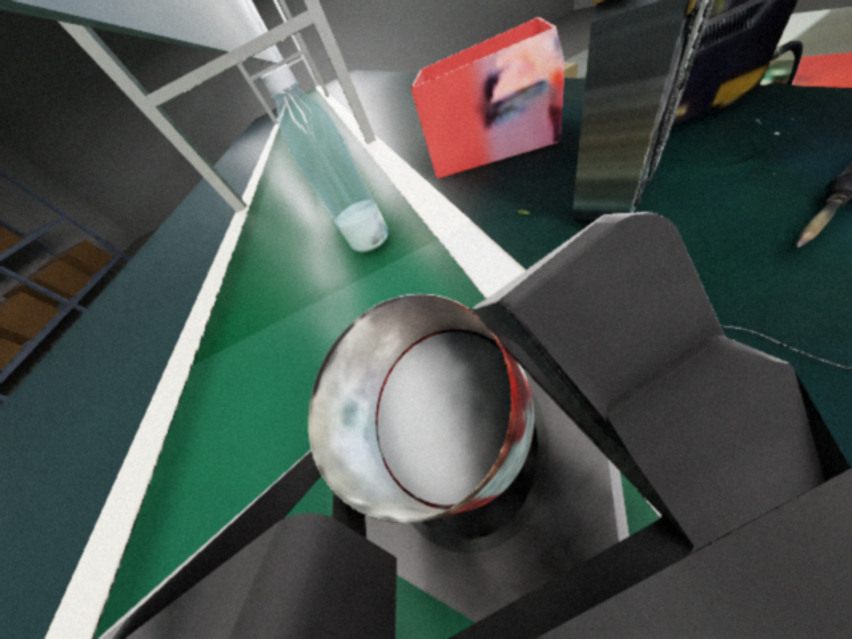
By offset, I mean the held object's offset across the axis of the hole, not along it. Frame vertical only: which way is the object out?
Toward the top
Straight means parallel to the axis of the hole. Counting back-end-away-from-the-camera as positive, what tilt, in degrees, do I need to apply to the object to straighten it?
7 degrees
